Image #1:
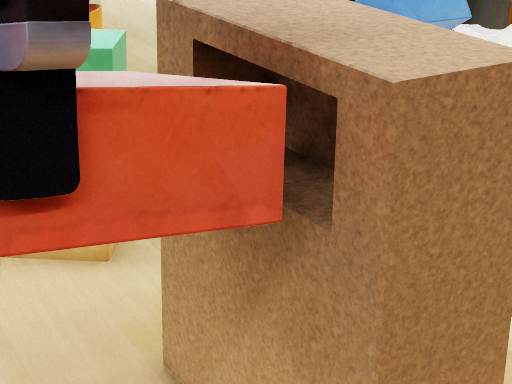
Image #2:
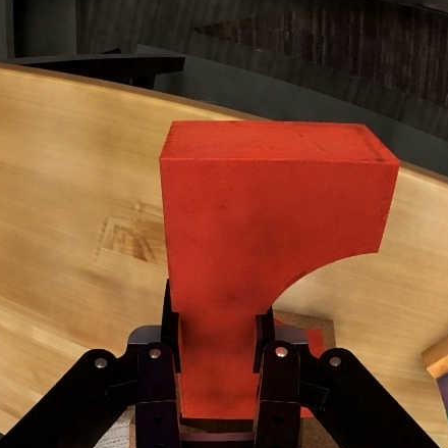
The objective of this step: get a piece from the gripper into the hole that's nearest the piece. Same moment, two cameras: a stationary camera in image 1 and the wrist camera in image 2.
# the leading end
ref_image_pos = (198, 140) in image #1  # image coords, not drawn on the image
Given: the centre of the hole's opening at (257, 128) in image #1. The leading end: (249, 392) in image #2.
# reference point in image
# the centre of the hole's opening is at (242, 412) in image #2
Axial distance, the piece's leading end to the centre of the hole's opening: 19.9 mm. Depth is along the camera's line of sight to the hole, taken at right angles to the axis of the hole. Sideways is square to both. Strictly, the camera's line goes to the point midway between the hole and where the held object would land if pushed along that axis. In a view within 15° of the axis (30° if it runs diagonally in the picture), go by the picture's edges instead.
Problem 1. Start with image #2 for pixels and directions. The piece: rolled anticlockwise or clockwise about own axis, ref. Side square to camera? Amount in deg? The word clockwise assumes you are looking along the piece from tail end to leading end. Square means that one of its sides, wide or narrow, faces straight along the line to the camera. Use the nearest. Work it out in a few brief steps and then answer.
Across its leading end, its midline runs from (184, 390) to (313, 390)
Square to the camera, that would run from (186, 382) to (313, 398)
So it's rolled about 9° anticlockwise
So: anticlockwise, 9 degrees
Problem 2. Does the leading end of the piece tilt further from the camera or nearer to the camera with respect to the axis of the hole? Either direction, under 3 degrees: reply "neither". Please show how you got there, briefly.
Leading end at (249, 392)
50 mm back along its center line: (258, 337)
If it were straight, that would be at (270, 328)
The difference has a component of 11.1 px nearer to the camera
At about 1.32 px/mm, that's 11.1 / 1.32 = 8.4 mm
Its tail end leans asin(8.4 / 50) = 10° that way, so its leading end points further from the camera
So: further
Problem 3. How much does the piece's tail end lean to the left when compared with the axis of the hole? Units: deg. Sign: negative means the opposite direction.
5
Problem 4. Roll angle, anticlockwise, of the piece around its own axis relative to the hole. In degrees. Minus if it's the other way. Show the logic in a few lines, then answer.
Across its leading end, its midline runs from (184, 390) to (313, 390)
Matched to the hole, that would run from (186, 382) to (313, 399)
So it's rolled about 10° anticlockwise
So: 10
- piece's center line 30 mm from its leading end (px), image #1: (109, 145)
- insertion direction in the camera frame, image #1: [0.84, -0.19, 0.51]
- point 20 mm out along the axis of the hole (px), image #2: (249, 392)
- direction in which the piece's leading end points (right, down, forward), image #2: [0.04, 0.87, 0.49]
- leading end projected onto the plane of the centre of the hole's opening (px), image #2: (242, 412)
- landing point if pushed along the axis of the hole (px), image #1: (257, 129)
